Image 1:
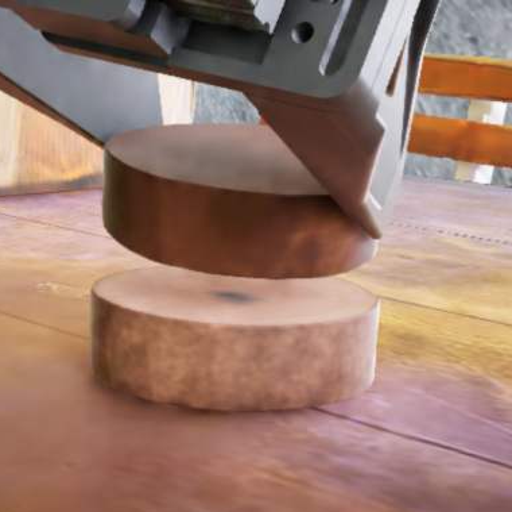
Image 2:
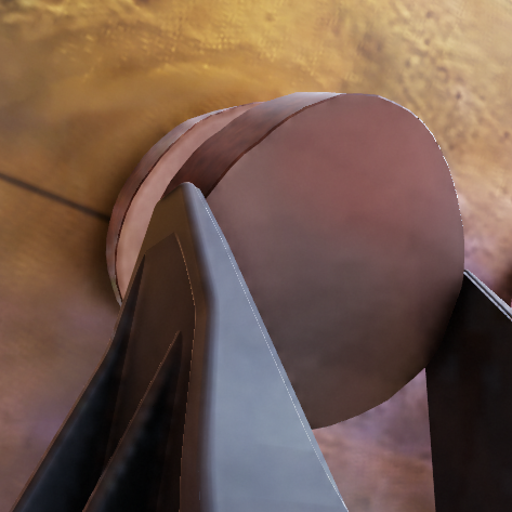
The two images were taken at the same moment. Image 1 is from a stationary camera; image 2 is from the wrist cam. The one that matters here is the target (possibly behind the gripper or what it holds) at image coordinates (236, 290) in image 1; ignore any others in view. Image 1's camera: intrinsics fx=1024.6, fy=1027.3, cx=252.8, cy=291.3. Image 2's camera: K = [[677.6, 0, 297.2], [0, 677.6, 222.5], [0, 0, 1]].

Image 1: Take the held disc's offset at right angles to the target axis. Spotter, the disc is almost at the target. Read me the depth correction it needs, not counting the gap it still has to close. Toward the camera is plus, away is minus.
+0.7 mm
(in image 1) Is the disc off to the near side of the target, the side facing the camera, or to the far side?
far
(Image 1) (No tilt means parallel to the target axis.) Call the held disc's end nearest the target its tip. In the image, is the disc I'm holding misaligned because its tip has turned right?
No
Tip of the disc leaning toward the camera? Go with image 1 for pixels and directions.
No
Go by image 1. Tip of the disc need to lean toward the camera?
Yes
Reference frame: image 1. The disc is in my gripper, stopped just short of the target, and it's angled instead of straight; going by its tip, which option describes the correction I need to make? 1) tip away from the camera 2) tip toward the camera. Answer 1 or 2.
2
